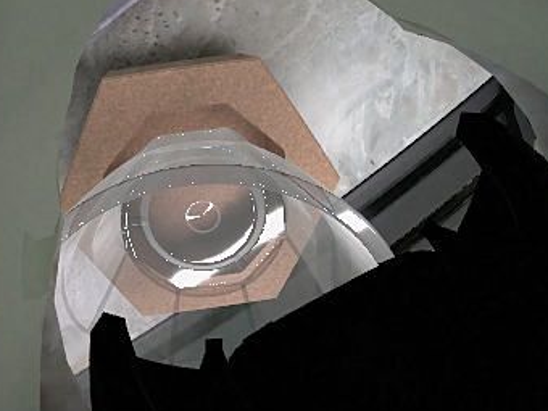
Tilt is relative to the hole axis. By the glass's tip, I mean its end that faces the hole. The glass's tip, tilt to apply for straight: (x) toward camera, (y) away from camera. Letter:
x
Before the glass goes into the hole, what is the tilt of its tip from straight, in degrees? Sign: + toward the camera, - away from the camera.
-2.0°
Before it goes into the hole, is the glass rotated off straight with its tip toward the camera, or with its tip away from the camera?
It's rotated with its tip away from the camera.
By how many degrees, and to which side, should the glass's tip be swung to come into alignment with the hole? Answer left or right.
4.3 degrees, left
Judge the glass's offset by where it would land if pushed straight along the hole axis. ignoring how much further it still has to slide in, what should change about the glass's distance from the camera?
make it closer
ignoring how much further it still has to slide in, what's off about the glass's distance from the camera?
it's too far
